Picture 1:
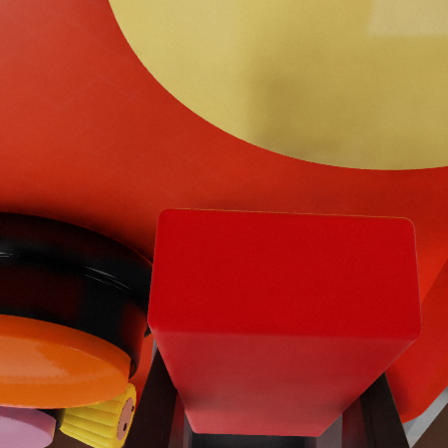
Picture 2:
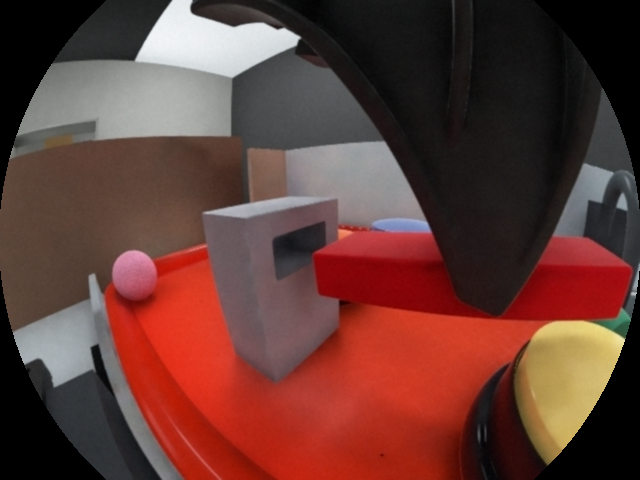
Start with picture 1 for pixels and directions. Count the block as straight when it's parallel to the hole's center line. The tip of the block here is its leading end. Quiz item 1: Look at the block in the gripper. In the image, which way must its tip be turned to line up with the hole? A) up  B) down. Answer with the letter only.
B

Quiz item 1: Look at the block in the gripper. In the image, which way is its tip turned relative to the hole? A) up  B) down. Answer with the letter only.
A

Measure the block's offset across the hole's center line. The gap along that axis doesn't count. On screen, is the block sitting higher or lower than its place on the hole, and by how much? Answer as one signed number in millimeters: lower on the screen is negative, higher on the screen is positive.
+1.5 mm

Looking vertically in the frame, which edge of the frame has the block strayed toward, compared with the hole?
The top edge

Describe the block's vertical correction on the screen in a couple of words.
Move it down

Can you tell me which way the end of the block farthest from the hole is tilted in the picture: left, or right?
Left
